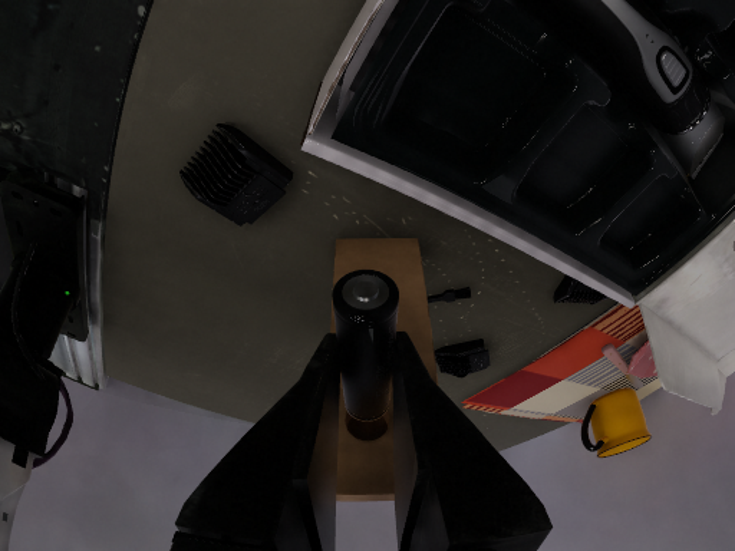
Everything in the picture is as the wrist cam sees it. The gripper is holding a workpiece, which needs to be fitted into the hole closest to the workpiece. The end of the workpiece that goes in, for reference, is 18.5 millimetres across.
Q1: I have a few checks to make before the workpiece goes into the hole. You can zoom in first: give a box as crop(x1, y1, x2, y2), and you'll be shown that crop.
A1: crop(300, 330, 470, 500)
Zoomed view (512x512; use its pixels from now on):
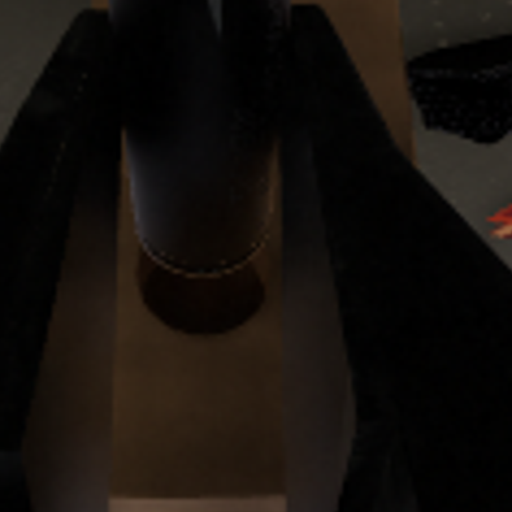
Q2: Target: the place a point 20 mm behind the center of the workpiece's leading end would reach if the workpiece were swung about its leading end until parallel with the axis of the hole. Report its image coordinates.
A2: x=202, y=156
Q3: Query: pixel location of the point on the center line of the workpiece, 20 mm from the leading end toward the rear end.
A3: x=201, y=146
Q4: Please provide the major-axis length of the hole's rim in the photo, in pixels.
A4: 134
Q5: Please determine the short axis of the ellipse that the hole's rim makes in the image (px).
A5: 125
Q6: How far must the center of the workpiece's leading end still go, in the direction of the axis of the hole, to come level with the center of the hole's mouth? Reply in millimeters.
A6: 18 mm
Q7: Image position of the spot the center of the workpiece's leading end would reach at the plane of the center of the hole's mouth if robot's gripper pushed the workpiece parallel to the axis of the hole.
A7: x=203, y=261
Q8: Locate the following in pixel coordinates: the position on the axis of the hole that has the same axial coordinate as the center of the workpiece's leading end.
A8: x=203, y=229
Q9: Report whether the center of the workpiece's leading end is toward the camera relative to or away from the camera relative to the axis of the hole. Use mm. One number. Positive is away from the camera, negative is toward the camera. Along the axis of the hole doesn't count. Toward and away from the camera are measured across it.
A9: 2
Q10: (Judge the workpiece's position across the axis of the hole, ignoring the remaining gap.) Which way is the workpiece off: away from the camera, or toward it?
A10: away
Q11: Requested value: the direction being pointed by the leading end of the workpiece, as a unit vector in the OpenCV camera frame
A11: [0.01, 0.71, 0.71]
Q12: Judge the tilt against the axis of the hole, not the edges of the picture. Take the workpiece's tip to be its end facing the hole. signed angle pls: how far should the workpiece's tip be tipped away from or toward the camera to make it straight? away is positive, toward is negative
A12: +3.8°
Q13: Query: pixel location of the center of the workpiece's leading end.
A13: x=202, y=218
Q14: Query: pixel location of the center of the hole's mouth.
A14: x=203, y=271
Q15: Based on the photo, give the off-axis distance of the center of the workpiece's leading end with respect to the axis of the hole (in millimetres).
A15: 2
